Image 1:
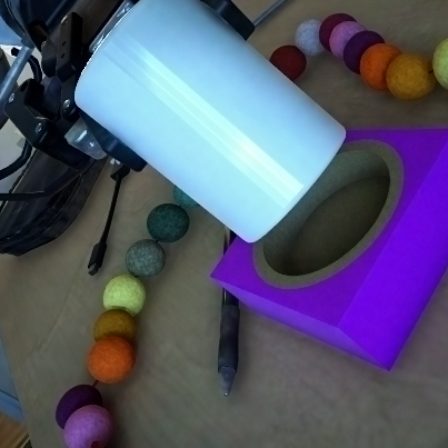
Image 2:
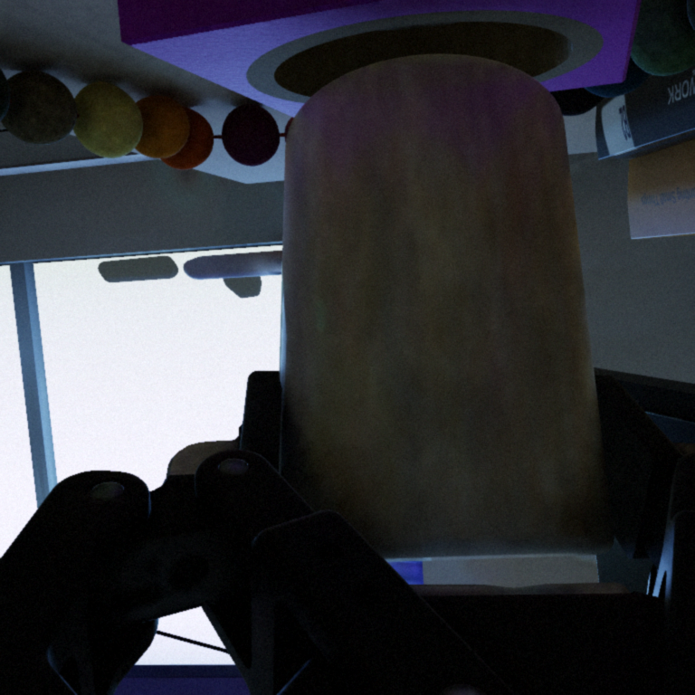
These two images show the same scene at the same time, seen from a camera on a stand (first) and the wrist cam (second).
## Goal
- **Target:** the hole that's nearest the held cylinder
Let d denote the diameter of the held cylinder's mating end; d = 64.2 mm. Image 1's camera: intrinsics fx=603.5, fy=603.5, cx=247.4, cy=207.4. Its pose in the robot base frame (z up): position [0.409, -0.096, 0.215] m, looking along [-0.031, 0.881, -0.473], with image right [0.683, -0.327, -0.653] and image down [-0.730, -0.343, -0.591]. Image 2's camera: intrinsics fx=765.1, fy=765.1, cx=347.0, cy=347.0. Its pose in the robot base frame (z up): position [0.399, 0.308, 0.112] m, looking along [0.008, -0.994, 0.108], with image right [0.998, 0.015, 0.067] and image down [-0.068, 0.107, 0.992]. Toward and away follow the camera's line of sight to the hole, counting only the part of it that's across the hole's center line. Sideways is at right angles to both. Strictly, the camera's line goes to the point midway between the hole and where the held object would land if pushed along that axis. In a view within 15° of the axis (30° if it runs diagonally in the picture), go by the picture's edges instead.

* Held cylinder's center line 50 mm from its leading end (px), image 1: [207, 111]
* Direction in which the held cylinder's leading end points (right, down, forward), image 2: [-0.02, -0.95, 0.30]
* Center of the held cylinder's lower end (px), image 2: [422, 140]
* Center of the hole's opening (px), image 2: [420, 69]
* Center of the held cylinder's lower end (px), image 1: [297, 188]
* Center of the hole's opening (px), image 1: [322, 209]
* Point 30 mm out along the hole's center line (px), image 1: [279, 167]
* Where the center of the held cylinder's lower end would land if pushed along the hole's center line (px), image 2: [418, 68]
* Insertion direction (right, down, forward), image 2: [-0.07, -0.99, -0.11]
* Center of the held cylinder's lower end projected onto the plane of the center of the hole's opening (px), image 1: [320, 210]
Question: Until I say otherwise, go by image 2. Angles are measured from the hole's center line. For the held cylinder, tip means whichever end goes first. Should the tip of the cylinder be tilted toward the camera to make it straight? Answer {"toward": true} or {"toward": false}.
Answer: {"toward": true}
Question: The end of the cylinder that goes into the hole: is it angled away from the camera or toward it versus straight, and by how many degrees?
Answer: Away from the camera, 24°
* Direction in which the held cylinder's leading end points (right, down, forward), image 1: [0.76, 0.64, 0.08]
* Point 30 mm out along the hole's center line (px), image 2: [428, 200]
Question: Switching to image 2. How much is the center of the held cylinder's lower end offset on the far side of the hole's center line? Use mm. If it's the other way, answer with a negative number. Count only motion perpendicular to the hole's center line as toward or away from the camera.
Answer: -1
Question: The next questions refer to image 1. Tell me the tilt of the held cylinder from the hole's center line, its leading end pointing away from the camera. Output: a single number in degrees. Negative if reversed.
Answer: -24
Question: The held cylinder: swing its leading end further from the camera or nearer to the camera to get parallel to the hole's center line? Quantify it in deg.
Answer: Further, 24°
